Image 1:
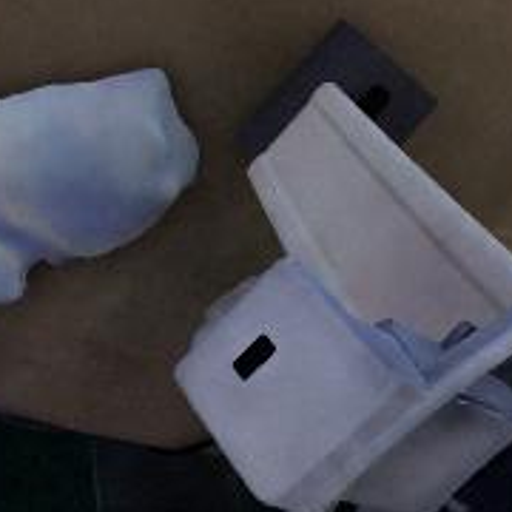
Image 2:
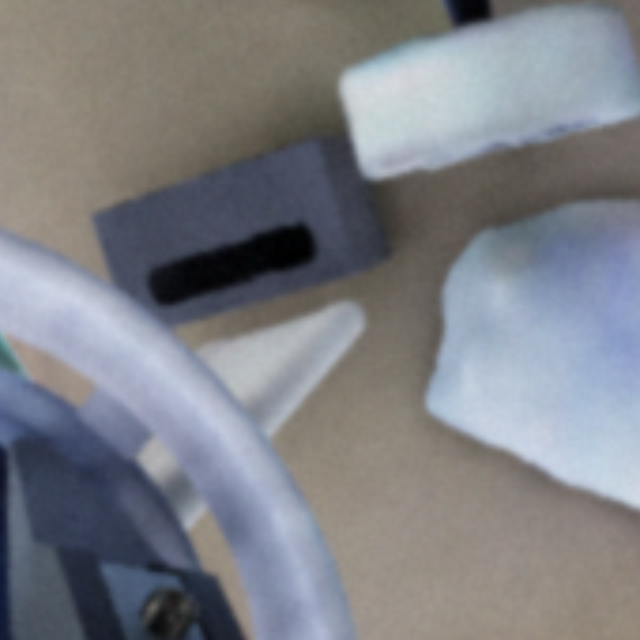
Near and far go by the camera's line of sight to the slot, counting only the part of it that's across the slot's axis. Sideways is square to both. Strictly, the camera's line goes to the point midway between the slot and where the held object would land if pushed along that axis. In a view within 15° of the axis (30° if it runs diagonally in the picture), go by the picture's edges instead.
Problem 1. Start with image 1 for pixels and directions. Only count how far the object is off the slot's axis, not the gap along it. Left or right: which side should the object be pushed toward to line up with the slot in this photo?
right
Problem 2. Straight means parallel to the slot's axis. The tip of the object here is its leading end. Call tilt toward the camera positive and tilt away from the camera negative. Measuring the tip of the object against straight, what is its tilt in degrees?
-4°
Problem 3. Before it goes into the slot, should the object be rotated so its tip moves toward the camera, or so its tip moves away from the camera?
It should be rotated so its tip moves toward the camera.
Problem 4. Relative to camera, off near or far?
Near
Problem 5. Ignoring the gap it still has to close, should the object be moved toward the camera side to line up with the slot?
No
